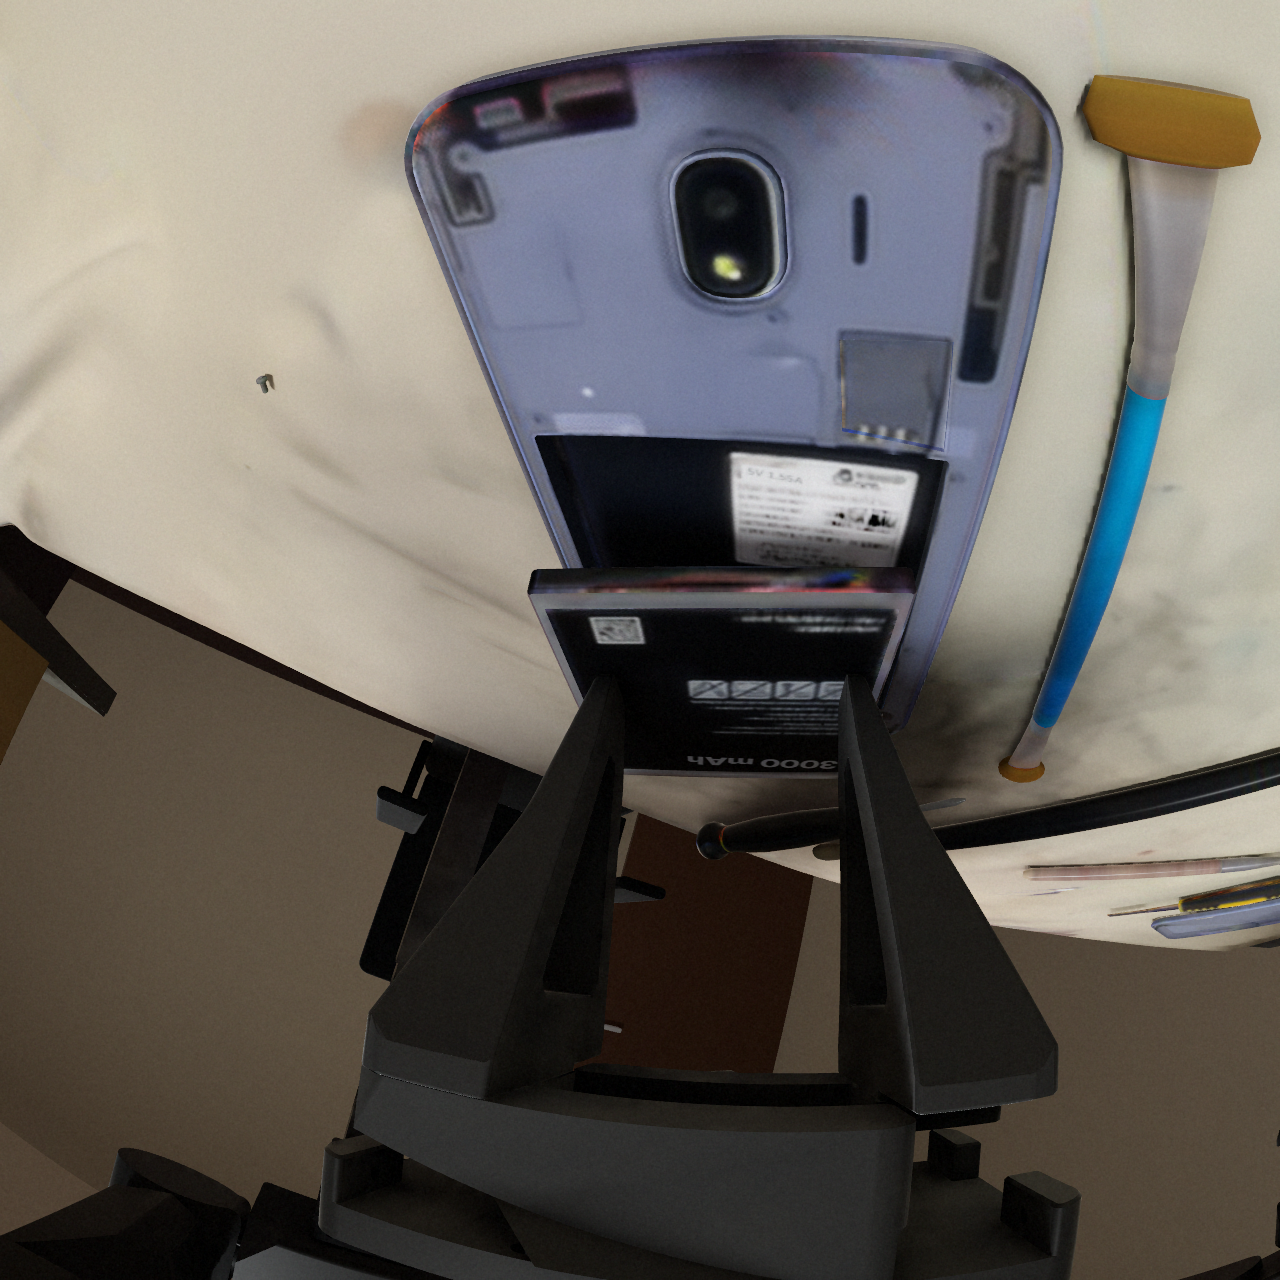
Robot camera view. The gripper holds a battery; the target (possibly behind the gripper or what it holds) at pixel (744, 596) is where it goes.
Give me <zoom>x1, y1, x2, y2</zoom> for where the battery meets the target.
<zoom>420, 260, 1070, 910</zoom>
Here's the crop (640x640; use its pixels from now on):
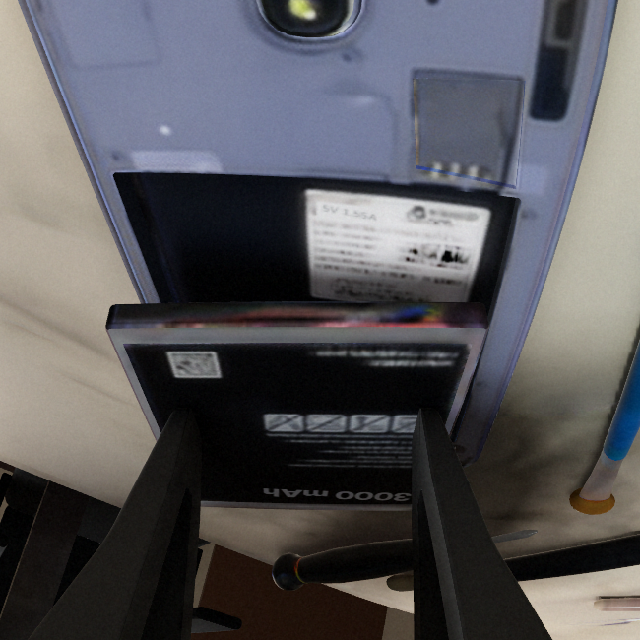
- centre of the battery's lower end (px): (301,420)
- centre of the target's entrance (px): (319,331)
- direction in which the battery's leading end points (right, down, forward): [0.09, -0.84, 0.54]
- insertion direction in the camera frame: [0.25, -0.83, 0.49]
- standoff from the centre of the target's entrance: 11.9 mm
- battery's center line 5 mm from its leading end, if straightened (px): (296,441)
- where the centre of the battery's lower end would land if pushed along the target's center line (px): (311,373)
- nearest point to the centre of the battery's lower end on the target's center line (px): (309,381)
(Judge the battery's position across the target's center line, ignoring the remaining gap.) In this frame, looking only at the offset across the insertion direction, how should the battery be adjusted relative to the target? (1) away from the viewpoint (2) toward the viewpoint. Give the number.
2
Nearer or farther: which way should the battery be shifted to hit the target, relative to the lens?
Nearer
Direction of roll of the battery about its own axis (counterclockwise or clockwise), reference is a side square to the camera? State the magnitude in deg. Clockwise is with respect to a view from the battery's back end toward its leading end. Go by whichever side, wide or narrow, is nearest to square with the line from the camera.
counterclockwise, 2 degrees
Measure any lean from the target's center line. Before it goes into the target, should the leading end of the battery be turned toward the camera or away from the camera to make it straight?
toward
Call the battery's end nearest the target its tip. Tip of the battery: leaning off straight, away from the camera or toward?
Away
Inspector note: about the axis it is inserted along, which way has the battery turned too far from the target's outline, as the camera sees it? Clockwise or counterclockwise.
clockwise
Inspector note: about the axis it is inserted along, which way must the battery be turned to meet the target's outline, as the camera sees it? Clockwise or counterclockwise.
counterclockwise
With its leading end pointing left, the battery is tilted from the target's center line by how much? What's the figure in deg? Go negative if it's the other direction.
+9
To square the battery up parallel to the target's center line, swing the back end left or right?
left
